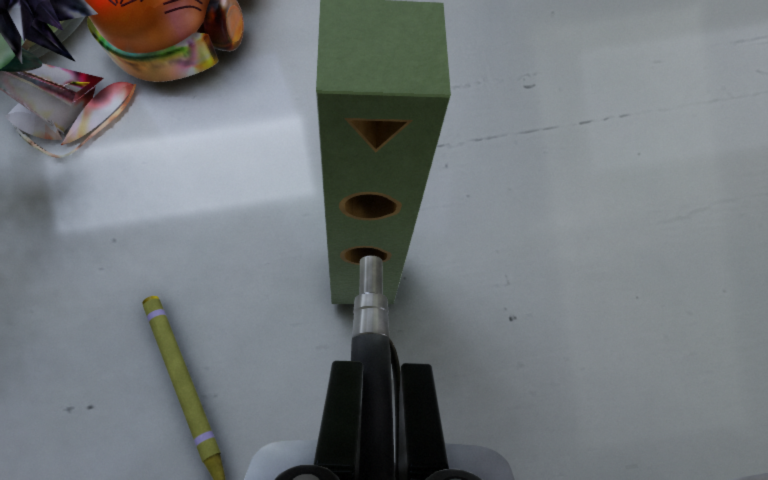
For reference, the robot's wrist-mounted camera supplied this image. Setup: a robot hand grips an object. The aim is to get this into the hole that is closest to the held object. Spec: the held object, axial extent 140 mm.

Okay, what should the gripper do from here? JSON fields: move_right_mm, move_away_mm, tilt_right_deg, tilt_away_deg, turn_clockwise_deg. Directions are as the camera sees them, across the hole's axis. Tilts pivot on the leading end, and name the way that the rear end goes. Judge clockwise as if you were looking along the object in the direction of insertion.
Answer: {"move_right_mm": -0.1, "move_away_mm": 10.8, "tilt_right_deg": 0, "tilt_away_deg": 3, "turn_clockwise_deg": 0}

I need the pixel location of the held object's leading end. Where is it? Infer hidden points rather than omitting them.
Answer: (371, 259)

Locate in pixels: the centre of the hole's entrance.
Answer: (370, 206)

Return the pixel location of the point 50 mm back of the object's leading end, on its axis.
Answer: (370, 457)

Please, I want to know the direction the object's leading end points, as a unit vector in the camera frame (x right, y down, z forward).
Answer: [-0.01, -0.89, 0.46]

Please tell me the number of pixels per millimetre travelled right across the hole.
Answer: 3.3

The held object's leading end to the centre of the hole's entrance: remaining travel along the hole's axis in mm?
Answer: 22 mm

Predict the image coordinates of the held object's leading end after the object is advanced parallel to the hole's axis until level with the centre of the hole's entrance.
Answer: (370, 189)

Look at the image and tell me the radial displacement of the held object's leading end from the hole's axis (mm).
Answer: 11 mm
